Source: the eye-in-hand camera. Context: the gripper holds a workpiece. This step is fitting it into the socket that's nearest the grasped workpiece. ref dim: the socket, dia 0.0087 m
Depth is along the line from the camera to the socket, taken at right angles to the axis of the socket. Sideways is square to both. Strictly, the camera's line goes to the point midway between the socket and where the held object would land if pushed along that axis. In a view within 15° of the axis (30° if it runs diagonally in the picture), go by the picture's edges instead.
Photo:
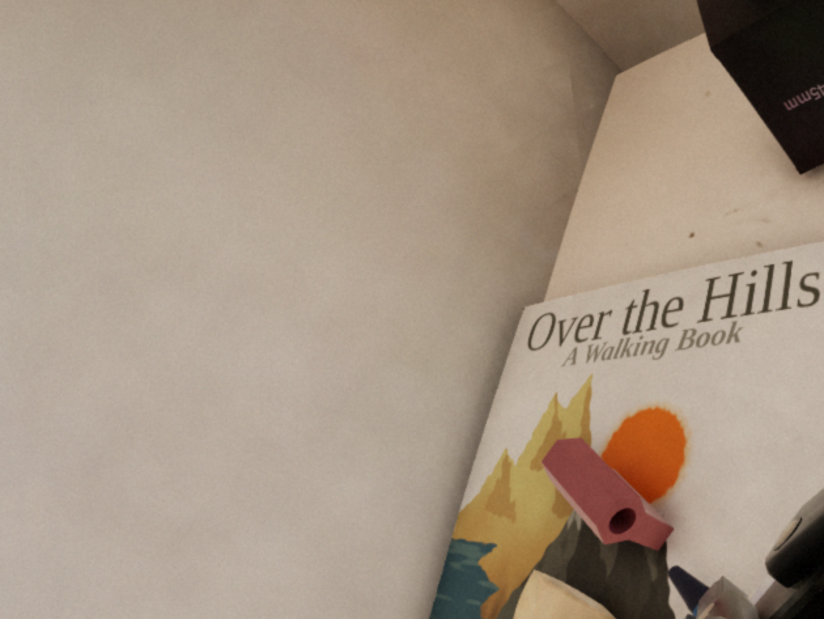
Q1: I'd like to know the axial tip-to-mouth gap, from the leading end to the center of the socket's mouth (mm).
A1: 28.6 mm
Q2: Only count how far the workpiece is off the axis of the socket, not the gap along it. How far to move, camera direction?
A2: 7.9 mm away from the camera.
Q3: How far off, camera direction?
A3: 7.9 mm too close to the camera.
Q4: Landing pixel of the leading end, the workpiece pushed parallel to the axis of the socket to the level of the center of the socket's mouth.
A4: [611, 505]
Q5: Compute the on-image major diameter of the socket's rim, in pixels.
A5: 31 px
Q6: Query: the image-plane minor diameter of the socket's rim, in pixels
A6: 20 px
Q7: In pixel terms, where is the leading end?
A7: [672, 570]
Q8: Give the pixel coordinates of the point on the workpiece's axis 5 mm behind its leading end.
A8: [685, 583]
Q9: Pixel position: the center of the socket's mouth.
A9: [622, 521]
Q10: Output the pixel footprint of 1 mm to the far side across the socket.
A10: 2.4
